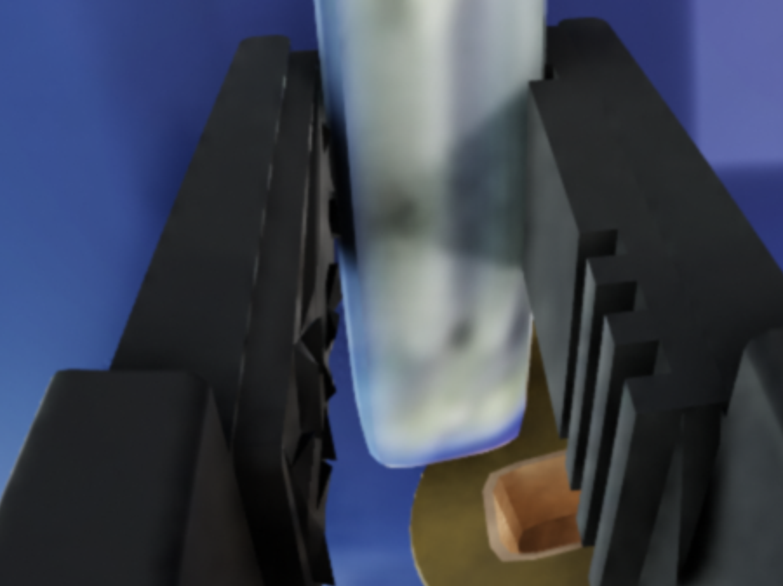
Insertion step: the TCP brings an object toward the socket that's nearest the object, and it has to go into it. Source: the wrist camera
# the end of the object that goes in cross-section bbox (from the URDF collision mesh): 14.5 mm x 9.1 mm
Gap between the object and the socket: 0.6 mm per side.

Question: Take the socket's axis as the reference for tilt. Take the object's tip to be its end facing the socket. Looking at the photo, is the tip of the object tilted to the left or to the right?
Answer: To the left.
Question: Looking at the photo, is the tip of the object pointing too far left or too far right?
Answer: It's pointing too far left.
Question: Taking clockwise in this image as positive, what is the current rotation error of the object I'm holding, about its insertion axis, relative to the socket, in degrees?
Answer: -8.7°
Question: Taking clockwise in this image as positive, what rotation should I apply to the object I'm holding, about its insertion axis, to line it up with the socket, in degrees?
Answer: +8.7°
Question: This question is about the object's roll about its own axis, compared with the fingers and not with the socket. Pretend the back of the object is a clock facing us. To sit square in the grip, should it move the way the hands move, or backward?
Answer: It should move the way the hands move, 9.4°.
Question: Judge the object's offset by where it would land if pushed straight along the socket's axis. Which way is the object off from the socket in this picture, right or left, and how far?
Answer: Left, 9.5 mm
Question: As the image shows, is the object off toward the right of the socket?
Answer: No
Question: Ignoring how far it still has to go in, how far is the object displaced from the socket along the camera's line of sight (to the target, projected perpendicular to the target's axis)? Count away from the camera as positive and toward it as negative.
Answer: +6.7 mm
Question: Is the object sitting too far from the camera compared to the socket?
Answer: Yes
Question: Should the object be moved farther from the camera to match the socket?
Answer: No
